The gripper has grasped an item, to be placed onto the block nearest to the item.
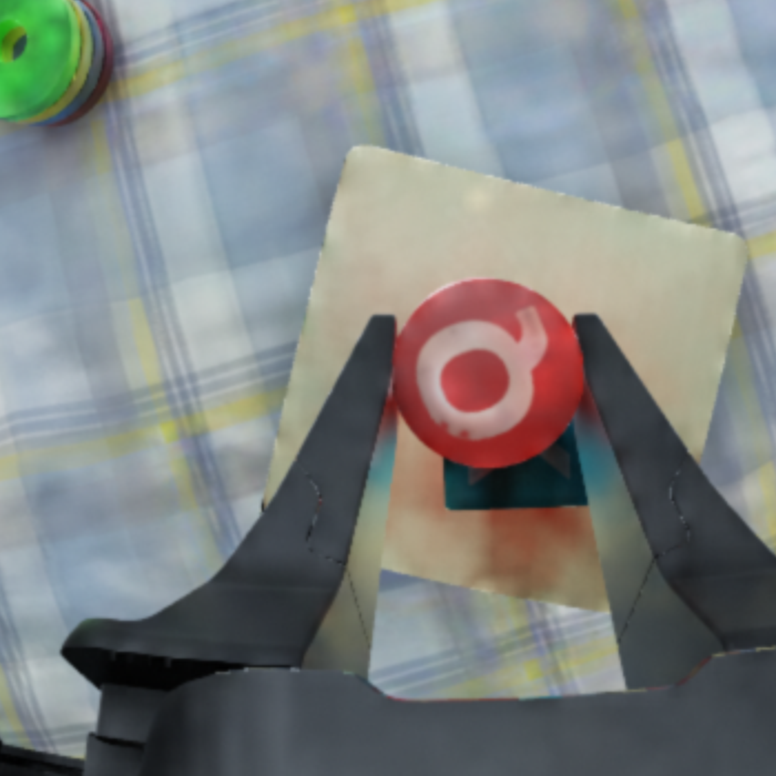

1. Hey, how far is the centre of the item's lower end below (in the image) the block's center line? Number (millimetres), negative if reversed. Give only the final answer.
-15.7
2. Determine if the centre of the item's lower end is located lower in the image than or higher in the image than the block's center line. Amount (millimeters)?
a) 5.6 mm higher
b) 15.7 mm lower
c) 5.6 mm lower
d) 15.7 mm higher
d
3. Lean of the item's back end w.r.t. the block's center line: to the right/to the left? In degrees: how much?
0 deg
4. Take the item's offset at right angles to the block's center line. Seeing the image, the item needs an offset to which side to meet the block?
The right
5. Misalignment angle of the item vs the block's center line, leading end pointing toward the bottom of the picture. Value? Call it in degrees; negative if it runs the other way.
0
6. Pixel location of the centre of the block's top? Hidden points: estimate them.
[518, 437]
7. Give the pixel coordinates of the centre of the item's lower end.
[481, 357]
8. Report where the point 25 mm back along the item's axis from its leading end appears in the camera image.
[487, 372]
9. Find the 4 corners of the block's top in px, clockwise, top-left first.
[440, 362], [594, 359], [596, 507], [443, 512]
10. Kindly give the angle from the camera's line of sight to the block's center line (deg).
12 deg
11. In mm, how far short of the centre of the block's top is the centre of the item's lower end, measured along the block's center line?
Can't tell exactly from nearly end-on: probably 0 to 12 mm. A side view would settle it.
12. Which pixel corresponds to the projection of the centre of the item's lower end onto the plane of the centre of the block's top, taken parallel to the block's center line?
[481, 356]
